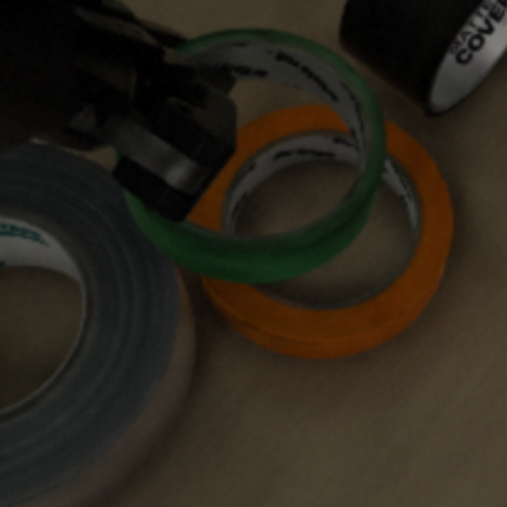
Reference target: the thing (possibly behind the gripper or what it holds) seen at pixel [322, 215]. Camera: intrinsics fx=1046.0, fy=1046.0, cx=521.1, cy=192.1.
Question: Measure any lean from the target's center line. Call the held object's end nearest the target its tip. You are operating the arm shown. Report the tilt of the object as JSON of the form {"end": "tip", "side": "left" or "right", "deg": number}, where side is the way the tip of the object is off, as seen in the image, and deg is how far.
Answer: {"end": "tip", "side": "left", "deg": 3}

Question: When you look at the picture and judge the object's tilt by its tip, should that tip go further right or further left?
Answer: The tip should go further right.

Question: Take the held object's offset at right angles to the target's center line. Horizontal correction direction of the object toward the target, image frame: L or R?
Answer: R

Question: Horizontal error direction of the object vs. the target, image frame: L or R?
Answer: L

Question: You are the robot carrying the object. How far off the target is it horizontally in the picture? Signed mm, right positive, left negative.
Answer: -23.9 mm
